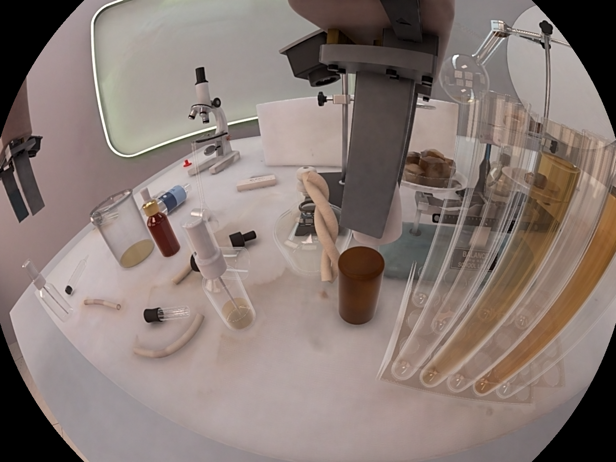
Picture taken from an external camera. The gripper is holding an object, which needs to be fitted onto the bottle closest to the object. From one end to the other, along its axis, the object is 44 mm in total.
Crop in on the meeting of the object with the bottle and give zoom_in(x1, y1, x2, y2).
zoom_in(310, 220, 430, 340)
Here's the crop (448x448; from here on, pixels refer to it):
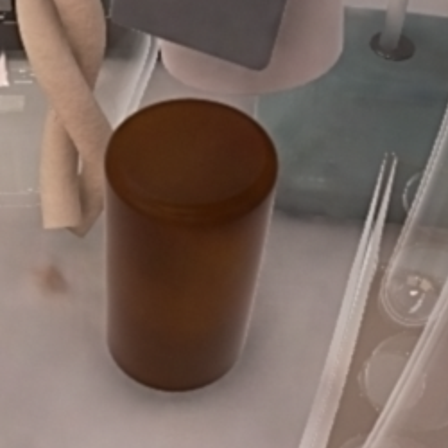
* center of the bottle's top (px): x=192, y=146
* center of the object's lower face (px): x=252, y=46
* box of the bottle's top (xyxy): [108, 93, 276, 208]
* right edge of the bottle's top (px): x=276, y=154
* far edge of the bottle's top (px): x=199, y=93
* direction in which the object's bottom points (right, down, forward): [0.21, 0.88, 0.44]
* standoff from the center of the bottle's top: 22.1 mm
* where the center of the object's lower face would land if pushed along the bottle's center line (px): x=240, y=149
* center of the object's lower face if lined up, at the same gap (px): x=199, y=44

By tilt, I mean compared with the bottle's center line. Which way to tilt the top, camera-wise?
Toward the camera.

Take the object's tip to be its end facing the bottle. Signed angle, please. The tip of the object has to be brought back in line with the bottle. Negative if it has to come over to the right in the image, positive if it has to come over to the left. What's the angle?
8°

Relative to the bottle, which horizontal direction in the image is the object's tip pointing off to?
Right
